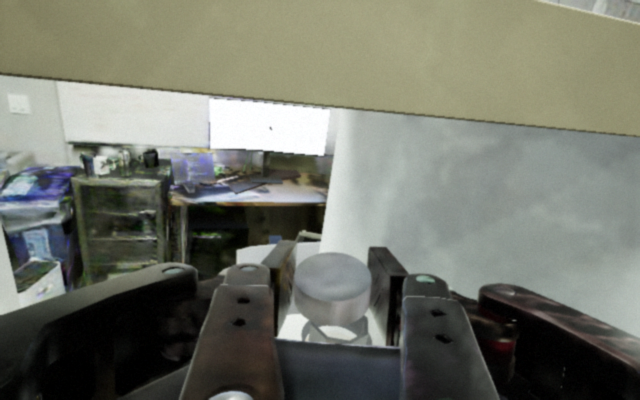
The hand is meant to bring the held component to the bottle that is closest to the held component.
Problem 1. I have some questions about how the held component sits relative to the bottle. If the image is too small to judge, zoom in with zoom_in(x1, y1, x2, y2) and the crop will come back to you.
zoom_in(260, 240, 400, 380)
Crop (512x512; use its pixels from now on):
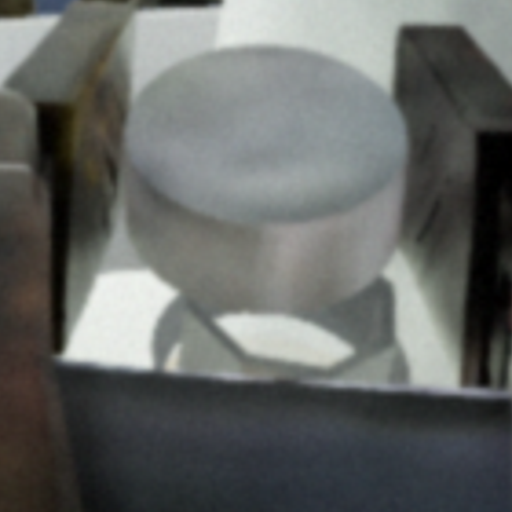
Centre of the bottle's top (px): (292, 295)
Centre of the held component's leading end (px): (263, 212)
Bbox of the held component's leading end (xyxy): [125, 125, 401, 317]
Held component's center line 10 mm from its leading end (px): (265, 133)
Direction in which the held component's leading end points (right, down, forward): [-0.01, 0.90, 0.44]
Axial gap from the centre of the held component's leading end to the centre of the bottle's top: 7.9 mm
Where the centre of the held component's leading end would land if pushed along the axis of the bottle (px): (252, 274)
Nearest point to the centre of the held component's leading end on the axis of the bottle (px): (304, 232)
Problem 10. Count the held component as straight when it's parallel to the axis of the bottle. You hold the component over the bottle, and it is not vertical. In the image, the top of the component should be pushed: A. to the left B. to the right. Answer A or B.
B
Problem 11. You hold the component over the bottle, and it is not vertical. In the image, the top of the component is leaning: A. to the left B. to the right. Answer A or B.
A
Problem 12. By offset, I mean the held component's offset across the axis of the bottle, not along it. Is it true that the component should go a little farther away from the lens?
No
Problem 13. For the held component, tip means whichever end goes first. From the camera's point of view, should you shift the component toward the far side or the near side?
The near side
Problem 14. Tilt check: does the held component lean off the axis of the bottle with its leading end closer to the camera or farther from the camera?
Farther
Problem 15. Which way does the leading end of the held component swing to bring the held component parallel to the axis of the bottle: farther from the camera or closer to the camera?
Closer
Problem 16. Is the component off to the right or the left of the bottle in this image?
The left
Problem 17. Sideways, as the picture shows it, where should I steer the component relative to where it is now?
Further right
